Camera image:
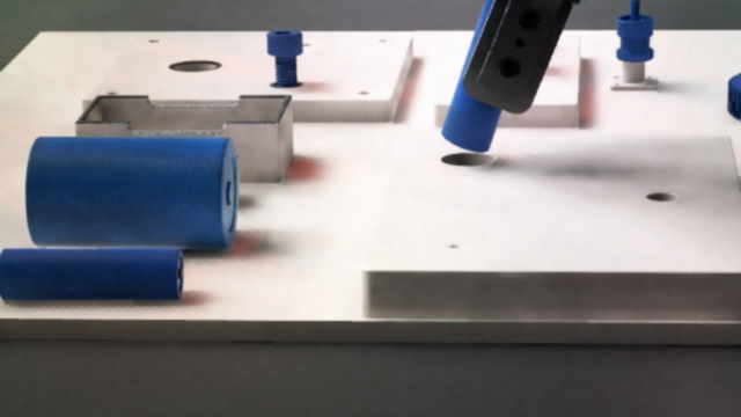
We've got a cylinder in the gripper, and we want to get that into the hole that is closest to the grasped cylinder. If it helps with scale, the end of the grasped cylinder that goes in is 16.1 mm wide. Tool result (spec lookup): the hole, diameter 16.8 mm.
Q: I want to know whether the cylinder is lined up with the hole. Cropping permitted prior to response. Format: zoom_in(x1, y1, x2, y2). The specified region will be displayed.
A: zoom_in(430, 70, 550, 190)
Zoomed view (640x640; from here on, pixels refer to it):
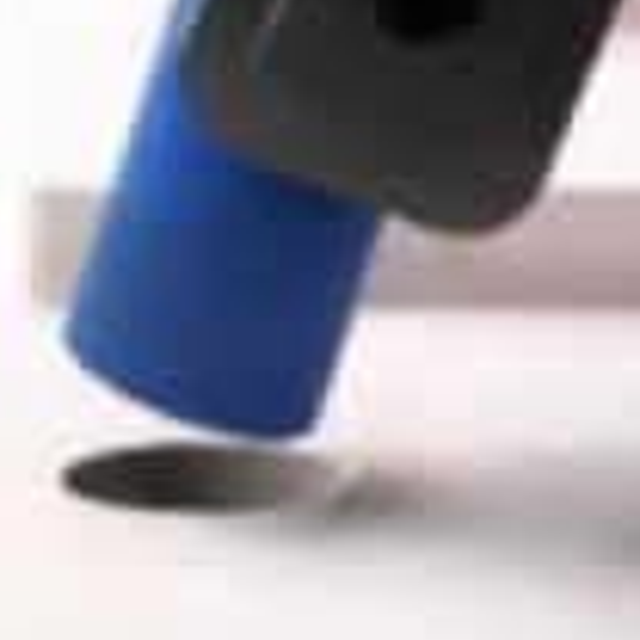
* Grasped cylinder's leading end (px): (185, 390)
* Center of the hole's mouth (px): (208, 475)
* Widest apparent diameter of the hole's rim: 289 px
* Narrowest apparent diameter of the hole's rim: 72 px
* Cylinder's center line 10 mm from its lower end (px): (239, 232)
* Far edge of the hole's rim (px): (207, 439)
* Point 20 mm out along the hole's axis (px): (205, 141)
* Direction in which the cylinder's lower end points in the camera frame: [-0.30, 0.90, 0.31]
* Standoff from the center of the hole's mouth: 6 mm
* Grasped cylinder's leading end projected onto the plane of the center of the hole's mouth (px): (186, 490)
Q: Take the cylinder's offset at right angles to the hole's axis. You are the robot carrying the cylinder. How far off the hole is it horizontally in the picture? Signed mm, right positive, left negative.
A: -1 mm
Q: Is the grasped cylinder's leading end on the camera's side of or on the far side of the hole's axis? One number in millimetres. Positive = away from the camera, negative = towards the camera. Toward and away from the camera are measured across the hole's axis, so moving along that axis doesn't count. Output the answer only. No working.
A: -3
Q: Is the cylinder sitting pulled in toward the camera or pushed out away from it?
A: Pulled in toward the camera, 3 mm.
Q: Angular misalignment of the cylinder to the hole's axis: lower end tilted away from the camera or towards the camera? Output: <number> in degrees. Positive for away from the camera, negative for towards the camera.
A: 3
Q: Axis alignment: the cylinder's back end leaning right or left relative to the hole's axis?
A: Right
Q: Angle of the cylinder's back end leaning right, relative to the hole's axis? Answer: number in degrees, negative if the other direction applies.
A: 19
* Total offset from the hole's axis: 4 mm
